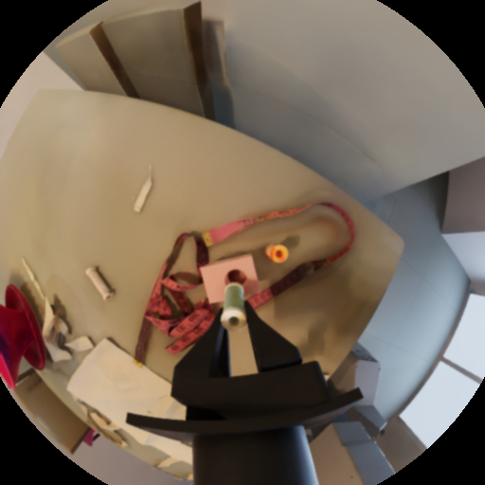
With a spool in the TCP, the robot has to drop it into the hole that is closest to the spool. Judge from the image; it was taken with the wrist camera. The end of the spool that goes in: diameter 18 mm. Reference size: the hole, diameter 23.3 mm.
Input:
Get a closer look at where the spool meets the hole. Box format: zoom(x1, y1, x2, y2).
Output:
zoom(180, 240, 280, 340)
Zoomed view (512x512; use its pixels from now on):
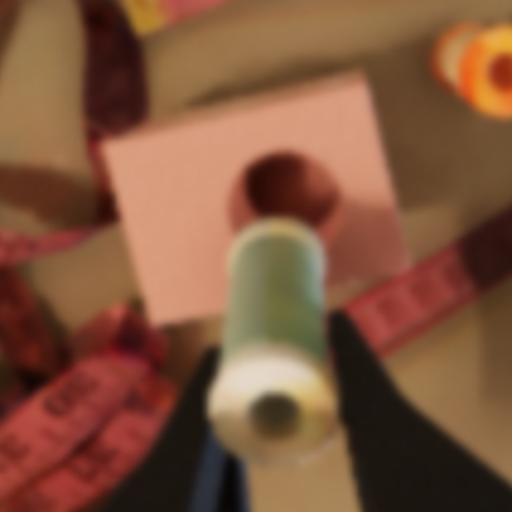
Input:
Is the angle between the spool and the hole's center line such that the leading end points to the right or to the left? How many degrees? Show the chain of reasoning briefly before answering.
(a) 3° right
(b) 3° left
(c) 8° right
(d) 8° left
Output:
Leading end at (276, 259)
50 mm back along its center line: (274, 393)
If it were straight, that would be at (252, 343)
The difference has a component of 21.4 px to the right
At about 7.17 px/mm, that's 21.4 / 7.17 = 3.0 mm
Its tail end leans asin(3.0 / 50) = 3° that way, so its leading end points to the left
Final answer: b
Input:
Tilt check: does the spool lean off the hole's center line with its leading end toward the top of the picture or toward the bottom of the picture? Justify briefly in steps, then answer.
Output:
Leading end at (276, 259)
50 mm back along its center line: (274, 393)
If it were straight, that would be at (252, 343)
The difference has a component of 51.2 px toward the bottom of the picture
At about 6.62 px/mm, that's 51.2 / 6.62 = 7.7 mm
Its tail end leans asin(7.7 / 50) = 9° that way, so its leading end points toward the top of the picture
Final answer: up
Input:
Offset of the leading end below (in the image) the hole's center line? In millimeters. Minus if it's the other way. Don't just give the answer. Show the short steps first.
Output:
Leading end at (276, 259), hole at (285, 208)
Gap along the axis ≈ 12.8 mm
Pushed straight in, it lands at (281, 245)
Its miss has a component of 36.2 px toward the bottom of the picture
Scale that way ≈ 4.85 px/mm
Offset = 36.2 / 4.85 = 7.5 mm
Final answer: +7.5
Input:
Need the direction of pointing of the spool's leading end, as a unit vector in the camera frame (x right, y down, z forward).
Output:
[-0.03, -0.14, 0.99]
